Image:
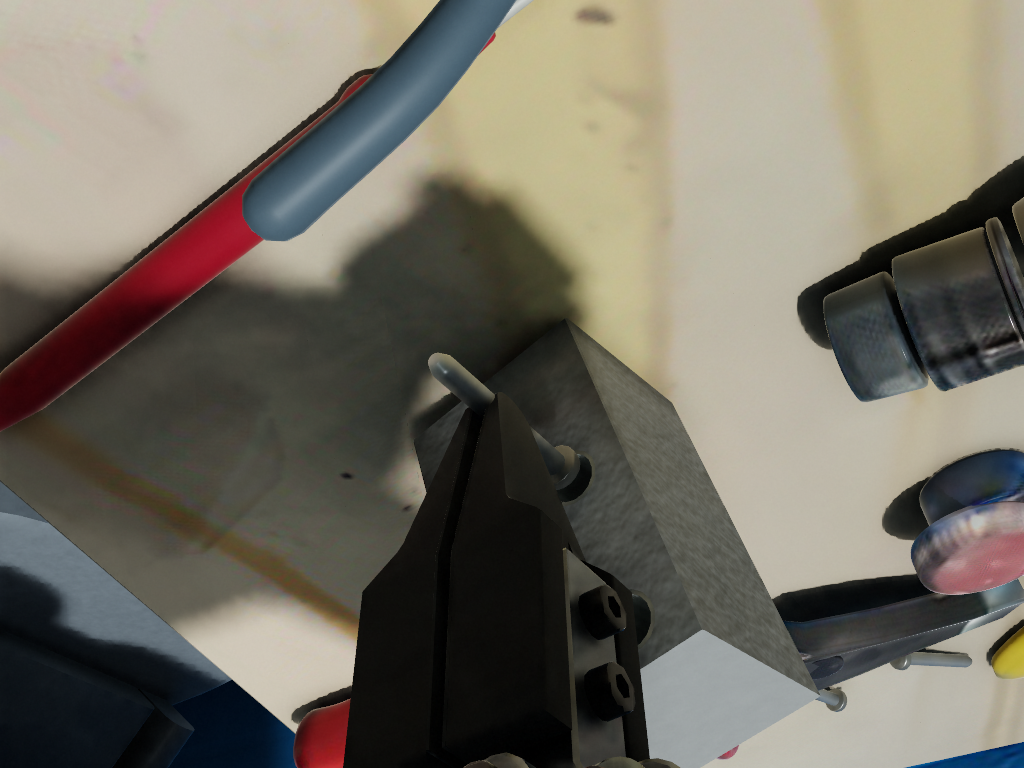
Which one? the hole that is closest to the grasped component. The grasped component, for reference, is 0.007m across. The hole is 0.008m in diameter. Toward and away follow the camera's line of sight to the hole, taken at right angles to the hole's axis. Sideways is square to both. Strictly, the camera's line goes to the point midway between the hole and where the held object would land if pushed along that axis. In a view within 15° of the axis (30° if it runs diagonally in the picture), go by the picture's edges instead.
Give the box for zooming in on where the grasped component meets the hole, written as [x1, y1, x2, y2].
[440, 330, 670, 560]
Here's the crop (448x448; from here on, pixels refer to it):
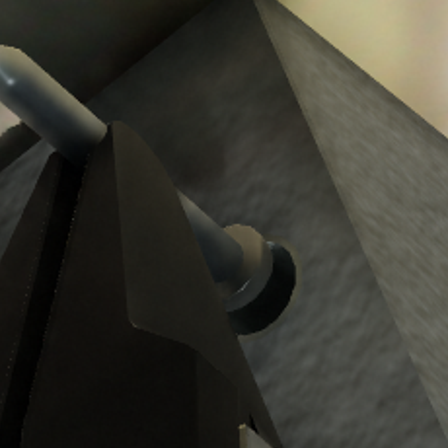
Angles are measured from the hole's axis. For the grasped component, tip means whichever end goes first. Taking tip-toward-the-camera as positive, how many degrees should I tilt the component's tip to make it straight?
-4 degrees
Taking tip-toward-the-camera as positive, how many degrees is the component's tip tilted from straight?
4 degrees
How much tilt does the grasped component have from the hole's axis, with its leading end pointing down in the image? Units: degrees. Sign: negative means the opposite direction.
+6
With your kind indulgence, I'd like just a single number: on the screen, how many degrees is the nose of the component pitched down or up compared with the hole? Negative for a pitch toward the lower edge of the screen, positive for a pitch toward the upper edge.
-6°
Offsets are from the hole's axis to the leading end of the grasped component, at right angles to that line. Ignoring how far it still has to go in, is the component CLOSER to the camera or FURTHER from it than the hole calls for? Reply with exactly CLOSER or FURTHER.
CLOSER
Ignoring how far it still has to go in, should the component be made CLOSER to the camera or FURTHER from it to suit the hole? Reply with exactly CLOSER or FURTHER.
FURTHER
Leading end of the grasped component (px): (244, 280)
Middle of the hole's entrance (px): (254, 287)
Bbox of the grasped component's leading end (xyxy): [209, 243, 280, 317]
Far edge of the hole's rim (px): (224, 268)
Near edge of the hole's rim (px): (285, 308)
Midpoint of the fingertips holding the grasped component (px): (116, 125)
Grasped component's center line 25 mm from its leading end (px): (48, 109)
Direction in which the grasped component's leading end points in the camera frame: [0.60, 0.54, 0.59]
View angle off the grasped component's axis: 49°
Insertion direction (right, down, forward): [0.62, 0.44, 0.65]
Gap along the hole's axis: 2.2 mm
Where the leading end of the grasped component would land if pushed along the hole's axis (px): (260, 290)
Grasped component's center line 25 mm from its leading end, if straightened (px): (38, 147)
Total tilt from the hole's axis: 7°
